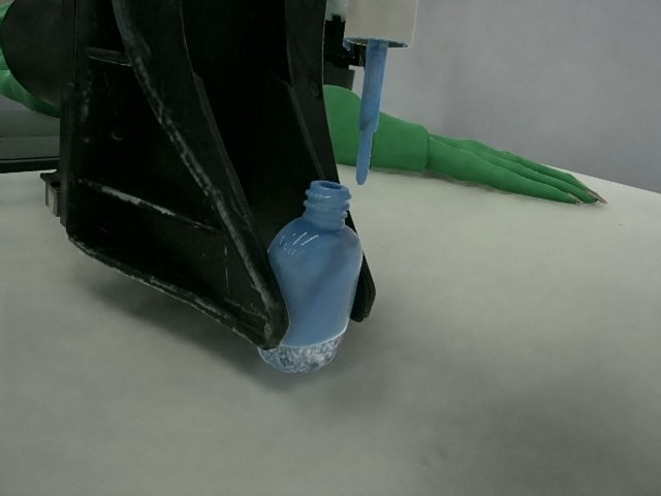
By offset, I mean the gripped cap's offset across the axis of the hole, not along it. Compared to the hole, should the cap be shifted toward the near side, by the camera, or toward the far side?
Toward the far side, 6.4 mm.
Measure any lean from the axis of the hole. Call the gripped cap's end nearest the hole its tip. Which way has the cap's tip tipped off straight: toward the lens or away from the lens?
Toward the lens, by 4°.
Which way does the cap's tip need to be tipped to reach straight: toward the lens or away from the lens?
Away from the lens, by 4°.
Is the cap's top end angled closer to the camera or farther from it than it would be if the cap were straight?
It's angled farther from the camera.
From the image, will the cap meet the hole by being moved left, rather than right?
Yes
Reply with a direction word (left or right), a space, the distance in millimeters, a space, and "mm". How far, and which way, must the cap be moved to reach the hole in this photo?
left 7.8 mm
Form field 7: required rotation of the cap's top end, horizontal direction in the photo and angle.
Right, 4°
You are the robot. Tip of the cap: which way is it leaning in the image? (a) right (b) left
a
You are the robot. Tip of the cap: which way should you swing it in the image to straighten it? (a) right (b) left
b
